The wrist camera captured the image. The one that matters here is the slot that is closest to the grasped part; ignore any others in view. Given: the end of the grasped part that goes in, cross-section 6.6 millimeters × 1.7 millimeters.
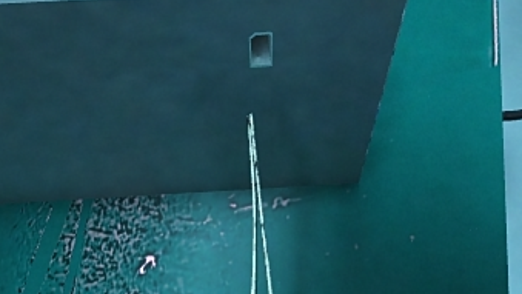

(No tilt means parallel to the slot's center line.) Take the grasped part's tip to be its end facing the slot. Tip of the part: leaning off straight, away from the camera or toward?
Toward
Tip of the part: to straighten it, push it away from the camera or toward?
Away
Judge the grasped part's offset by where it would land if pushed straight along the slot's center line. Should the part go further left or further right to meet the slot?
right
